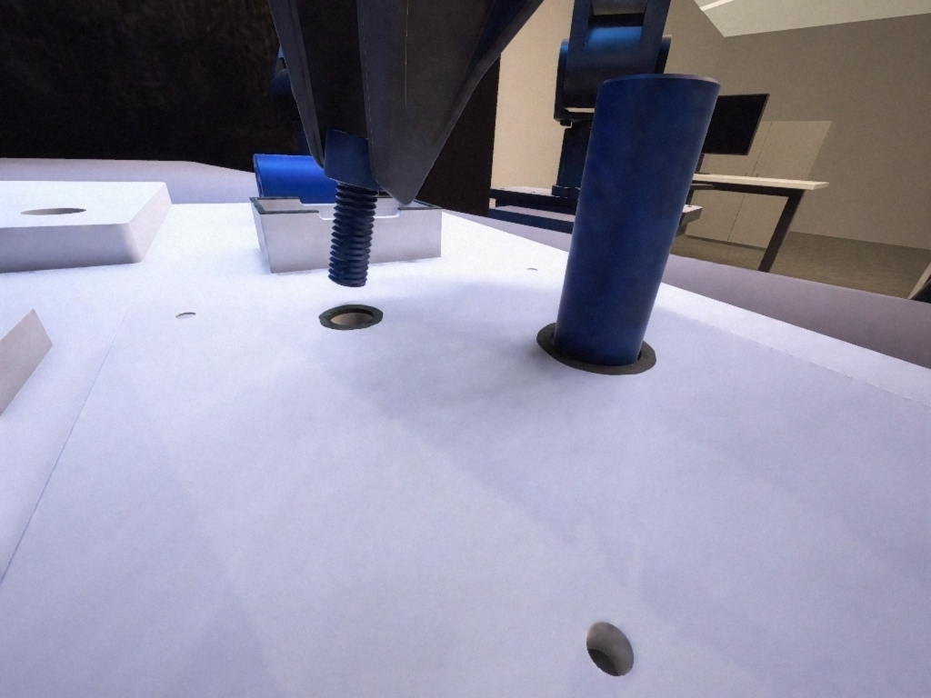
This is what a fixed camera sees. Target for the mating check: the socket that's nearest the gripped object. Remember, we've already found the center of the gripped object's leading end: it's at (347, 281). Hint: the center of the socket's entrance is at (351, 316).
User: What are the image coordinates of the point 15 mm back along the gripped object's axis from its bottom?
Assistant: (355, 209)
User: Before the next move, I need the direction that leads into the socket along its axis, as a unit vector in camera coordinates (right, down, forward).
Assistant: [-0.05, 0.88, 0.47]
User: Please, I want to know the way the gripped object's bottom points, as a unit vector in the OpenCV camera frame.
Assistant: [-0.24, 0.87, 0.43]
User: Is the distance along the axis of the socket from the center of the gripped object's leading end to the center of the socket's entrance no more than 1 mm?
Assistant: no
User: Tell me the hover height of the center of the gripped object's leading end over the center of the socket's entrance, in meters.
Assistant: 0.0055
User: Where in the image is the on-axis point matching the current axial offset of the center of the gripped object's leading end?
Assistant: (349, 291)
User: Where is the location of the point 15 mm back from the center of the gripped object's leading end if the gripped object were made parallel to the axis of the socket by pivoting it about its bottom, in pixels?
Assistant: (340, 207)
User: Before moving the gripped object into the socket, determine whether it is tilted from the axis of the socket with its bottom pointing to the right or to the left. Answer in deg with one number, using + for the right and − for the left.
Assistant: -11
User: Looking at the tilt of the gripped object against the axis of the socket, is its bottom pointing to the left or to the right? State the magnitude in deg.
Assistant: 11° left
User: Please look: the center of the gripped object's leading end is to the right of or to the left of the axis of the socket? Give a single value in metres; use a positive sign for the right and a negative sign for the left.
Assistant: -0.0001
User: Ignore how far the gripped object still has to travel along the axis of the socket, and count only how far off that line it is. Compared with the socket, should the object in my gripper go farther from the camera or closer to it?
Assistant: It should go closer to the camera.
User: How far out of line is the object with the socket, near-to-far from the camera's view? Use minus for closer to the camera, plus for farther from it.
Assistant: +6.7 mm
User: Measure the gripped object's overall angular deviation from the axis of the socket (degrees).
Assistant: 11
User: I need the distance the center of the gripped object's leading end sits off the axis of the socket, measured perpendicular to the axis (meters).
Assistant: 0.0067
